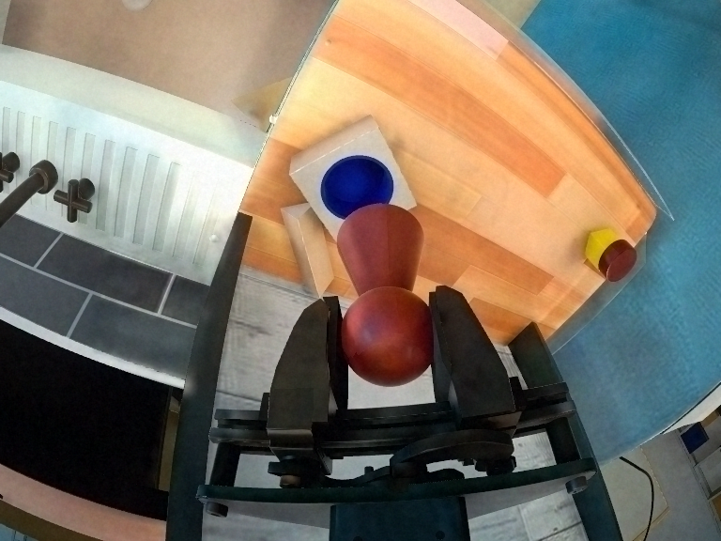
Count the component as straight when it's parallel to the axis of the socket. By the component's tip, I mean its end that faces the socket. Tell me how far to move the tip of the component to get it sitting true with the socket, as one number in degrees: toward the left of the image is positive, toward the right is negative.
7°
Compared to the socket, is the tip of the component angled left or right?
Right.
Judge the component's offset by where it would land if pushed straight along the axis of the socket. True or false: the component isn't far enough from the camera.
True
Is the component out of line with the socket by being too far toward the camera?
Yes
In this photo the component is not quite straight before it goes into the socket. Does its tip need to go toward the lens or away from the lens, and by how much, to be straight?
Toward the lens, 3°
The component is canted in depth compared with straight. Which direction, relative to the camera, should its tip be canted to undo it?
Toward the camera
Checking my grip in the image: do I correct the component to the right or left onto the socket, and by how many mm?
Left, 4 mm
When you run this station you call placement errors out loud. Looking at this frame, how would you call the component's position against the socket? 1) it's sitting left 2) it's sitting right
2
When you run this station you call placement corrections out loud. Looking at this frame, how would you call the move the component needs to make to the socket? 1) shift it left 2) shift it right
1
